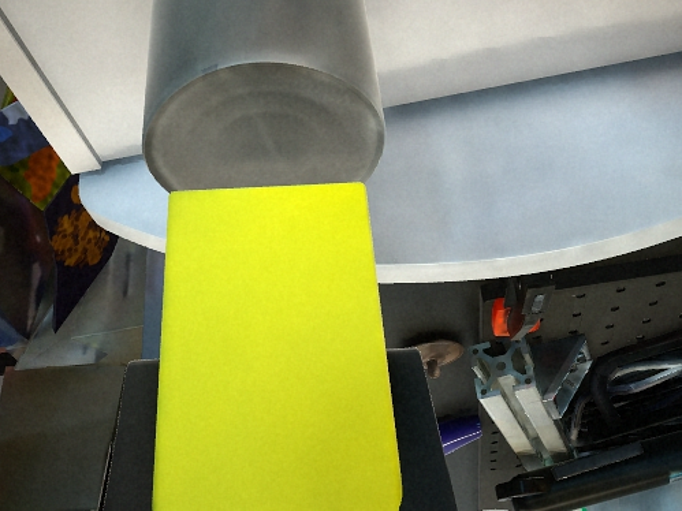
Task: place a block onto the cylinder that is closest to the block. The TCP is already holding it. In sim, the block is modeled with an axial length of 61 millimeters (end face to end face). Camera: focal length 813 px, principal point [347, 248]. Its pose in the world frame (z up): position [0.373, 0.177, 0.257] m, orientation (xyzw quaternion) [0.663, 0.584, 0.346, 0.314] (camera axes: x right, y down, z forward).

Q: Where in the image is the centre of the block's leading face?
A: [272, 240]

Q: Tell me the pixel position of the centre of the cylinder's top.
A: [265, 150]

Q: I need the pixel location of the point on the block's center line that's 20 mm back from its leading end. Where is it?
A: [276, 348]

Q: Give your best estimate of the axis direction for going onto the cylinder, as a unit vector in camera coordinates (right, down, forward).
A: [-0.09, -0.82, 0.56]

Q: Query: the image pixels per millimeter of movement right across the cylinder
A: 5.6

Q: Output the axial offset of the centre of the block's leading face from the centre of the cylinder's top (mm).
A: 21

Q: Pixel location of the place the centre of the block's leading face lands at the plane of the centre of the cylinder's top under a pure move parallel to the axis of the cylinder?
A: [267, 143]

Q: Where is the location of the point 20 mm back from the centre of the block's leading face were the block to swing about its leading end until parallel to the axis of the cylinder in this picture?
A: [277, 348]

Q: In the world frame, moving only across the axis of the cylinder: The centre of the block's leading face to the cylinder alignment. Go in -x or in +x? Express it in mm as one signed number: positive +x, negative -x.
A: 2

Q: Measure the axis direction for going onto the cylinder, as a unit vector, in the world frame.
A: [0.00, 0.00, -1.00]

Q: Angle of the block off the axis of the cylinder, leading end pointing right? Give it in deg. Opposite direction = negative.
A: 1

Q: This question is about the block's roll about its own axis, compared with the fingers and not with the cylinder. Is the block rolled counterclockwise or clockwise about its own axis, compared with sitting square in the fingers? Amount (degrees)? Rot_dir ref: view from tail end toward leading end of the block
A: 0°

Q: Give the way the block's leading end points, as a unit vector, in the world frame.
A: [0.00, 0.01, -1.00]

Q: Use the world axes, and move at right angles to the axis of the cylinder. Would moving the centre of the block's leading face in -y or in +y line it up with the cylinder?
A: -y

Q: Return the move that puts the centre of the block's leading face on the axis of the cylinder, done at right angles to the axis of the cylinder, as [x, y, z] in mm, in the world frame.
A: [1.6, -0.6, 0.0]

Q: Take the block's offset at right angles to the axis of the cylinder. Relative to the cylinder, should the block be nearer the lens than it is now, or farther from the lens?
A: Farther

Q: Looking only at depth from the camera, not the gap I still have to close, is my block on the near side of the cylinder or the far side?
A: It's on the near side.

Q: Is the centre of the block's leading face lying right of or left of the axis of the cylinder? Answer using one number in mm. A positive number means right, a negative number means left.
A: 0

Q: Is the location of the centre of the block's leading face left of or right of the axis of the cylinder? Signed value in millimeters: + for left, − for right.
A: 0

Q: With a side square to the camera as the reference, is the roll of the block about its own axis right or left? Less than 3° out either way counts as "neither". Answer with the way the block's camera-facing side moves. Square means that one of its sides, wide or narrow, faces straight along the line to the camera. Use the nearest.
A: neither

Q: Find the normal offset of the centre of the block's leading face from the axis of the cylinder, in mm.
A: 2

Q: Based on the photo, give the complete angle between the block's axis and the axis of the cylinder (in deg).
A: 1
